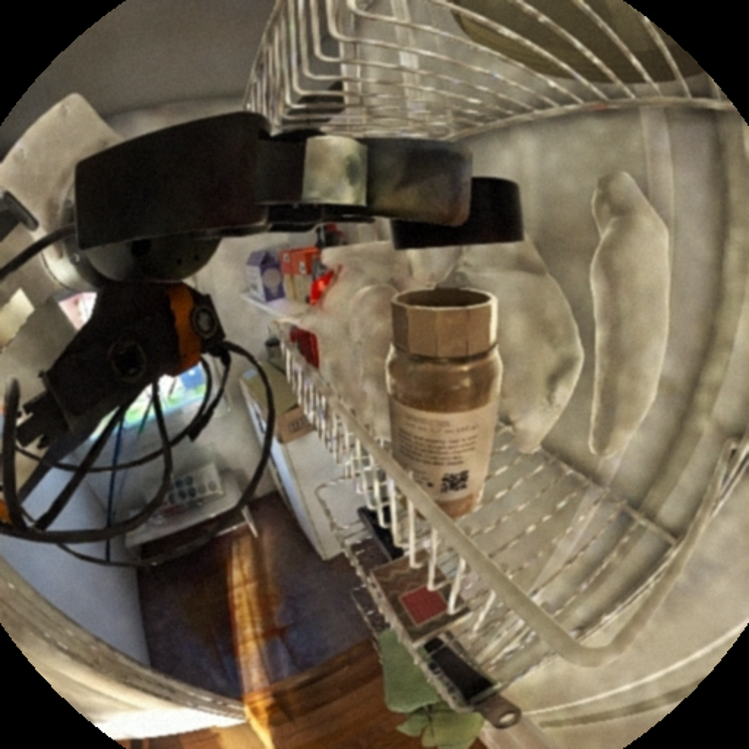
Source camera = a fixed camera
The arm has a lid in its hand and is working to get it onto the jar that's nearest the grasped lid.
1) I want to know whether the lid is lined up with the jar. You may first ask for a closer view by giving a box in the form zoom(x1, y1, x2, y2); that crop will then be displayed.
zoom(330, 150, 580, 400)
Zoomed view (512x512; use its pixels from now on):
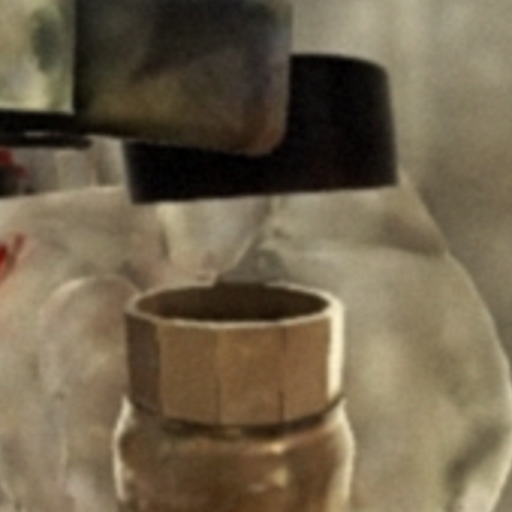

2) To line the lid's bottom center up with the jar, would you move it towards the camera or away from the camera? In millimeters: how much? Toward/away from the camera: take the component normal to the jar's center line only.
Can't tell exactly from this view: somewhere between 2.0 mm away and 13.0 mm away. A closer look or another angle would help.

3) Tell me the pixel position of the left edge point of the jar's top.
[123, 300]

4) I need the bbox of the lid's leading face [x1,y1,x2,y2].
[128, 184, 400, 205]

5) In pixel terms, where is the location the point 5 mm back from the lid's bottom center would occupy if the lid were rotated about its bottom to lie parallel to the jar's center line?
[262, 160]

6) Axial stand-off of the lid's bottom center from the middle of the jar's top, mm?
19.3 mm

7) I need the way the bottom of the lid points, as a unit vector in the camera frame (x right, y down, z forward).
[0.15, 0.90, 0.41]

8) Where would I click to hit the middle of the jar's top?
[232, 299]

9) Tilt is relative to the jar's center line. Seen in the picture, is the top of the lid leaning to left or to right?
left

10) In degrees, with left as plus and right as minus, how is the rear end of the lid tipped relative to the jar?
+4.2°

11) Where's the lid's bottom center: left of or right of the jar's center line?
right

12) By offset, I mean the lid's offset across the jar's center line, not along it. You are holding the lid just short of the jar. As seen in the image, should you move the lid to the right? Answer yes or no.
No

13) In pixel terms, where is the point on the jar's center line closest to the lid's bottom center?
[229, 190]

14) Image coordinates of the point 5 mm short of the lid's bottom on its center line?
[260, 160]

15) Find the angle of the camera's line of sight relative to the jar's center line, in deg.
78.2

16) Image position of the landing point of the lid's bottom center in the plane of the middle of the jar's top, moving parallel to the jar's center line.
[265, 305]
